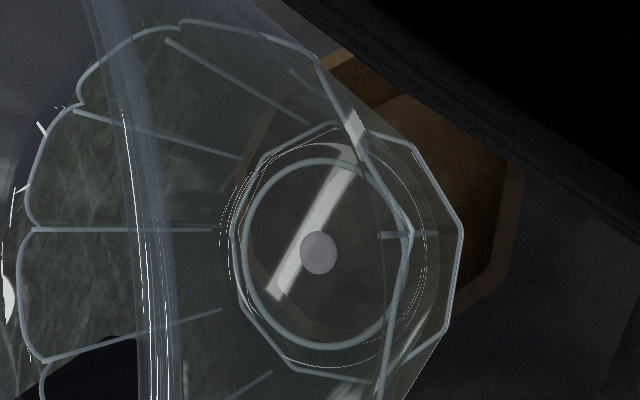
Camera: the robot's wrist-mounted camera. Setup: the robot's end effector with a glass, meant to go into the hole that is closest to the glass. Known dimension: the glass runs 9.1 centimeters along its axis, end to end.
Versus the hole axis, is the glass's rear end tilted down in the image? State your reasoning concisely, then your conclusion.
Leading end at (333, 250)
50 mm back along its center line: (181, 270)
If it were straight, that would be at (187, 246)
The difference has a component of 24.8 px down in the image
At about 6.59 px/mm, that's 24.8 / 6.59 = 3.8 mm
Its rear end leans asin(3.8 / 50) = 4° that way, so its leading end points up in the image
Answer: Yes
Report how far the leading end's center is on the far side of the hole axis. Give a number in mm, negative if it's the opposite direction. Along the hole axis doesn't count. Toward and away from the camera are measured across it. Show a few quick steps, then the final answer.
Leading end at (333, 250), hole at (358, 189)
Gap along the axis ≈ 6.2 mm
Pushed straight in, it lands at (344, 250)
Its miss has a component of 4.0 px farther from the camera
Scale that way ≈ 3.56 px/mm
Offset = 4.0 / 3.56 = 1.1 mm
Answer: +1.1
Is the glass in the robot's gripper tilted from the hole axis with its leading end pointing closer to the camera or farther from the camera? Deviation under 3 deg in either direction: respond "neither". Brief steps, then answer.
Leading end at (333, 250)
50 mm back along its center line: (181, 270)
If it were straight, that would be at (187, 246)
The difference has a component of 3.3 px farther from the camera
At about 4.95 px/mm, that's 3.3 / 4.95 = 0.7 mm
Its rear end leans asin(0.7 / 50) = 1° that way, so its leading end points closer to the camera
Answer: neither
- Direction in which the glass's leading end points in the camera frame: [0.49, 0.03, 0.87]
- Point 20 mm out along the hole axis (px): (322, 177)
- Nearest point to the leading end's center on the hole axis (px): (348, 186)
